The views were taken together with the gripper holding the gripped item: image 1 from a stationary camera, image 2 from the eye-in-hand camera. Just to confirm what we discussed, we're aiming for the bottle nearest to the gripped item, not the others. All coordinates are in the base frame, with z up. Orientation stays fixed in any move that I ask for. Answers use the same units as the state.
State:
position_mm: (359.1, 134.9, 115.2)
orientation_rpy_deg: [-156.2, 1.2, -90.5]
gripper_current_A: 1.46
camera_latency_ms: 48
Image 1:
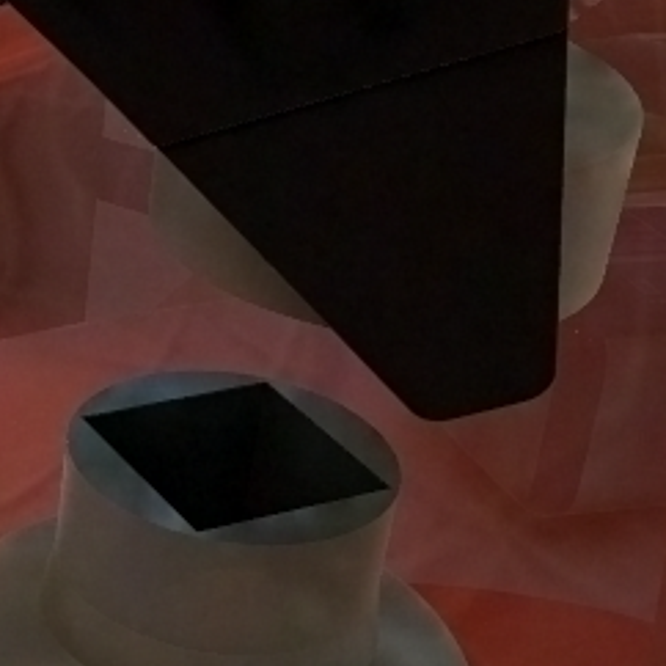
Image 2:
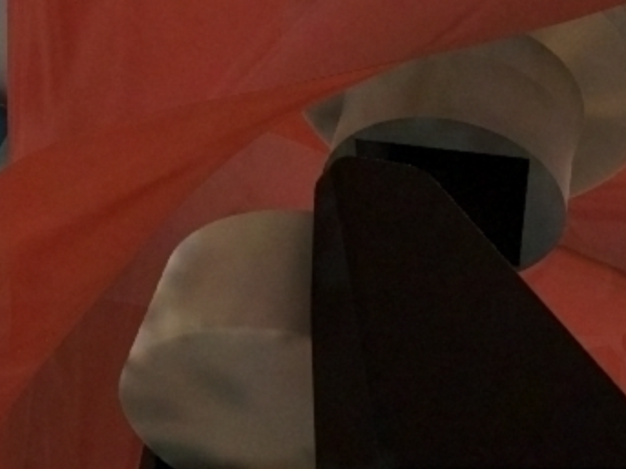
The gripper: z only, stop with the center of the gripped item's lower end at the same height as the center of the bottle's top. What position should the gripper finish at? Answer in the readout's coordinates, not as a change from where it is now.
(359.1, 134.9, 91.8)
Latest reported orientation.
[-156.2, 1.2, -90.5]
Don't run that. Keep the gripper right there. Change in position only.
(0.0, 0.0, 0.0)
